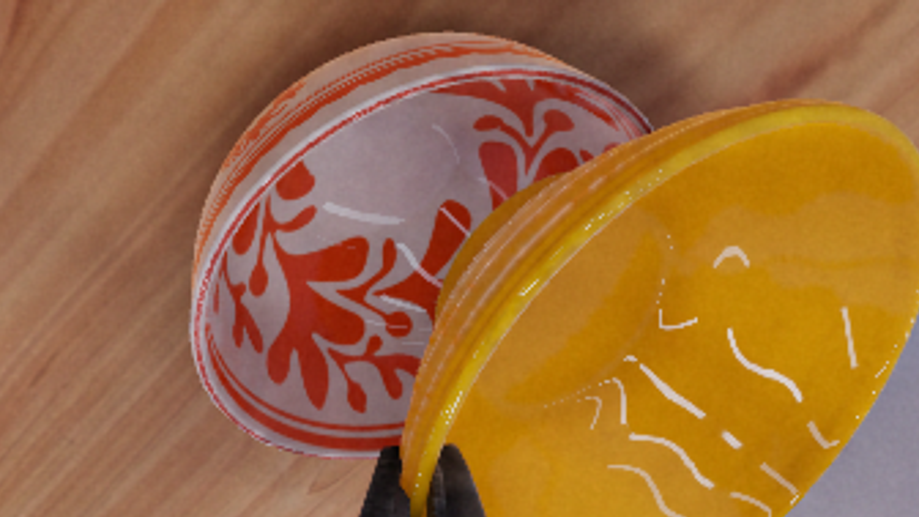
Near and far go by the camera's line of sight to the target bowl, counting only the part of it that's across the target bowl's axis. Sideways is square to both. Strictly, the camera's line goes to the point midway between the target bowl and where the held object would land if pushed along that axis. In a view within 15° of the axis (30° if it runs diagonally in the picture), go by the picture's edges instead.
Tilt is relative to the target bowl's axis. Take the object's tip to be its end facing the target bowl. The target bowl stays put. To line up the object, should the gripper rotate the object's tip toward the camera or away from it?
Rotate the tip 2° toward the camera.

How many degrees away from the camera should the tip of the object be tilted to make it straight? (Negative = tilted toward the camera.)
-2°

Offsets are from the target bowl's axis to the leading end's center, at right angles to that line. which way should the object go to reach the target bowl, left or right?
left

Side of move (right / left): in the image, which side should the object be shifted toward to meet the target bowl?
Left

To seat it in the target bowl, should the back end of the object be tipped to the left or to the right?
left
